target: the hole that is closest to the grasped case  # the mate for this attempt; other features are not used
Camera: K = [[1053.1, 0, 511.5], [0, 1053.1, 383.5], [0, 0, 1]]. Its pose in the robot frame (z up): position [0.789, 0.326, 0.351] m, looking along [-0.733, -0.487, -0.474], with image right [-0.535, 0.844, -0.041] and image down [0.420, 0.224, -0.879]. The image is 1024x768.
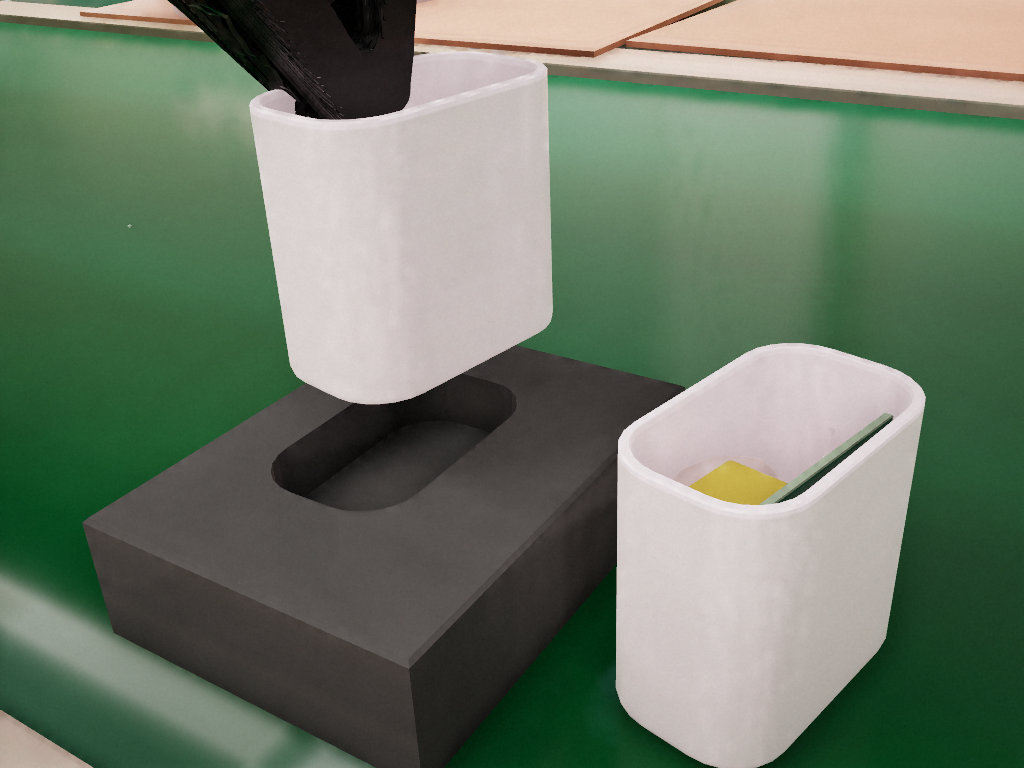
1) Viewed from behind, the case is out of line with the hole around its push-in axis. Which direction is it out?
Clockwise
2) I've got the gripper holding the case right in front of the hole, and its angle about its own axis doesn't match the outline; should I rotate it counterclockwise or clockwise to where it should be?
Rotate it 10° counterclockwise.
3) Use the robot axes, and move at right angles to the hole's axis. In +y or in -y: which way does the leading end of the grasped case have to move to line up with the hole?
-y
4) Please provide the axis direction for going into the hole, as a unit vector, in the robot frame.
[0.00, 0.00, -1.00]
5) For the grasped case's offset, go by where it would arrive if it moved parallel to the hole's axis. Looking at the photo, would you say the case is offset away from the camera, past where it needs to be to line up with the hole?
Yes
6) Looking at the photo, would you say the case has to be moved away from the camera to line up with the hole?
No
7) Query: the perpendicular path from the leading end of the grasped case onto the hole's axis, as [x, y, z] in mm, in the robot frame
[5.2, -3.4, 0.0]
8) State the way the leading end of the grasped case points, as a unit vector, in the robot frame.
[0.00, 0.00, -1.00]
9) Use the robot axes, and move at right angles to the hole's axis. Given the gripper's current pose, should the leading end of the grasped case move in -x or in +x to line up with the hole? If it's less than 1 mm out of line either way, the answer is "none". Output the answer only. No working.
+x
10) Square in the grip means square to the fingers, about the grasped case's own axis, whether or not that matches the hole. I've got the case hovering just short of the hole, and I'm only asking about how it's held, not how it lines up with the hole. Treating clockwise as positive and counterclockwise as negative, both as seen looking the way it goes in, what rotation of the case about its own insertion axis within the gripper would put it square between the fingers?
-8°
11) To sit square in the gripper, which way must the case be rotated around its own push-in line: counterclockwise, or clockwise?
It must be rotated counterclockwise, by 8 degrees.
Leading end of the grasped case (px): (426, 341)
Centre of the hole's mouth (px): (399, 432)
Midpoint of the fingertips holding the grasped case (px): (372, 128)
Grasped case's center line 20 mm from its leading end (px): (416, 225)
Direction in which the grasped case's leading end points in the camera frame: [0.04, 0.88, 0.48]
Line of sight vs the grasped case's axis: 64°
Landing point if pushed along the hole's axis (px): (434, 423)
